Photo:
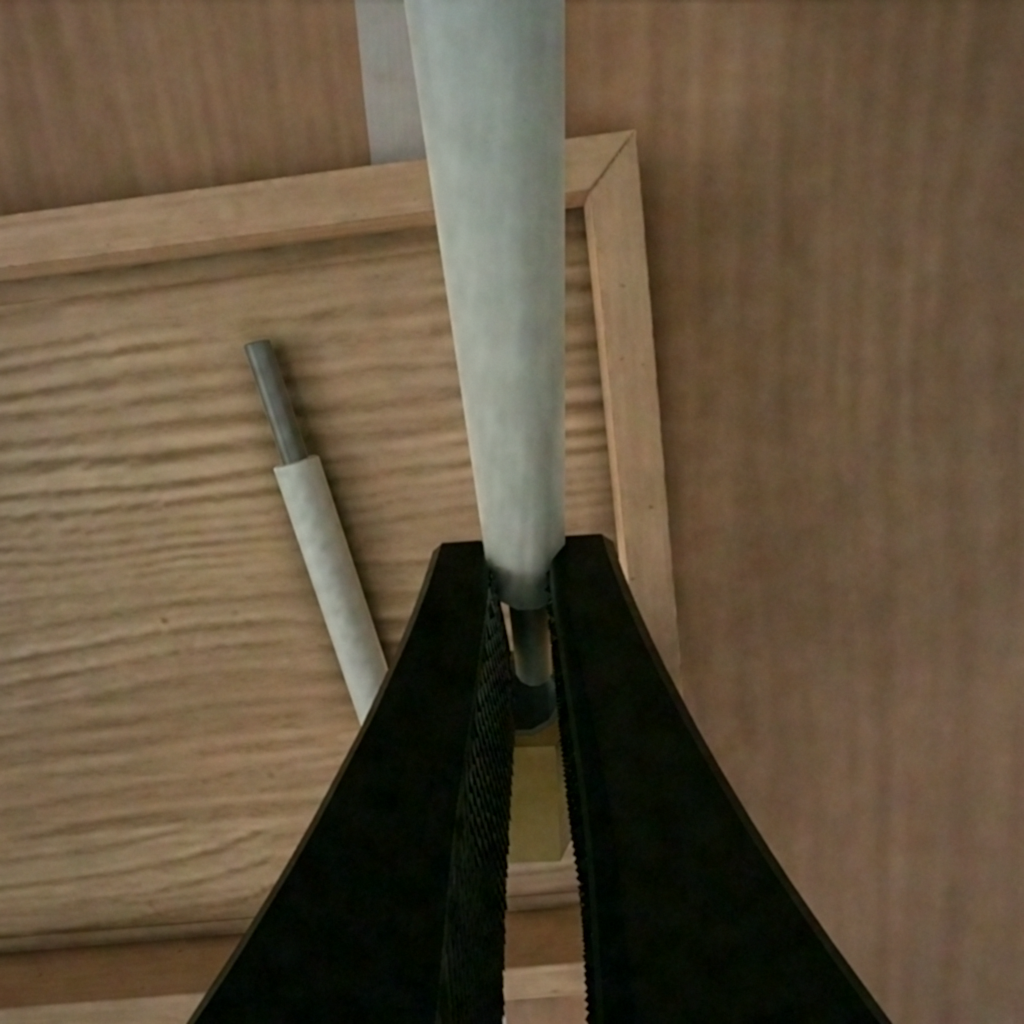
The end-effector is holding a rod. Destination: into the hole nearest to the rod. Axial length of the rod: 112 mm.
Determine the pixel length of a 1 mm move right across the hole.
7.3
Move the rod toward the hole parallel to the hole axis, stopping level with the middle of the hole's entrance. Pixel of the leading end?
[535, 694]
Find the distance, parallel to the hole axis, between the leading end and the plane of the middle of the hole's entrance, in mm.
6.0 mm
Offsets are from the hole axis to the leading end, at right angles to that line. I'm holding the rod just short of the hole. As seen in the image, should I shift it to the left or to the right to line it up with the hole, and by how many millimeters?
To the left, 2.0 mm
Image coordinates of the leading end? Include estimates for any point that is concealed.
[534, 670]
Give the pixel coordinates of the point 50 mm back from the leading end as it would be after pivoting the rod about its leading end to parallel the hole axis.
[509, 344]
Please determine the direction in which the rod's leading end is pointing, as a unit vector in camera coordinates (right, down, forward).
[0.06, 0.61, 0.79]
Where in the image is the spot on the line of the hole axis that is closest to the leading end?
[518, 672]
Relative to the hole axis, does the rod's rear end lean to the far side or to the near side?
near side
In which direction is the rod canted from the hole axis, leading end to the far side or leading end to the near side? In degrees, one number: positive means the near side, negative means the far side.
-6
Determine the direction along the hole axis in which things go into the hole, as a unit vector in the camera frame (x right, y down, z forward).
[0.06, 0.69, 0.72]
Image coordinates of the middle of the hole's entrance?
[521, 696]
